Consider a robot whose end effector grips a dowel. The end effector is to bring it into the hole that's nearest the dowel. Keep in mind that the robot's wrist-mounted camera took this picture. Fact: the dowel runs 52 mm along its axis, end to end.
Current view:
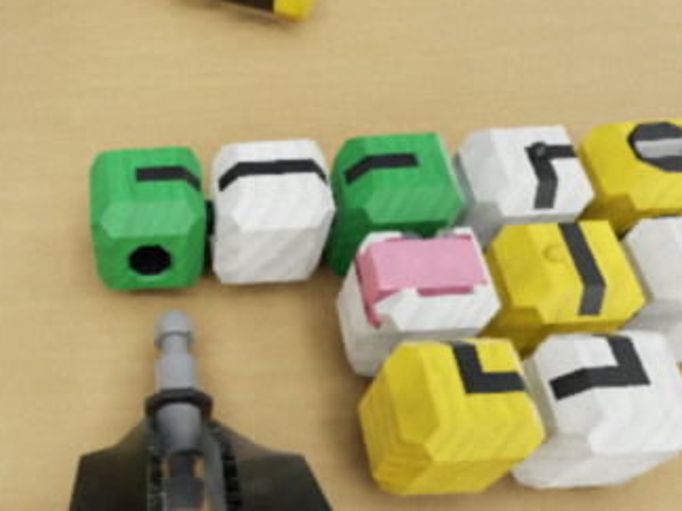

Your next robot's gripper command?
Shift the dowel 5 mm to the left and 3 mm nearer to the camera. Then push it straight in.
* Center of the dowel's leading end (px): (173, 319)
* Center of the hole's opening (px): (149, 262)
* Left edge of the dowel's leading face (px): (156, 320)
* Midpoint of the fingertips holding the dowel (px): (176, 432)
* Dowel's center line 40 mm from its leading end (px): (181, 463)
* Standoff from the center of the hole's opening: 16 mm
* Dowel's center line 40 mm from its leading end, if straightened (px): (182, 464)
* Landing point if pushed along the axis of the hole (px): (169, 268)
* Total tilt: 1°
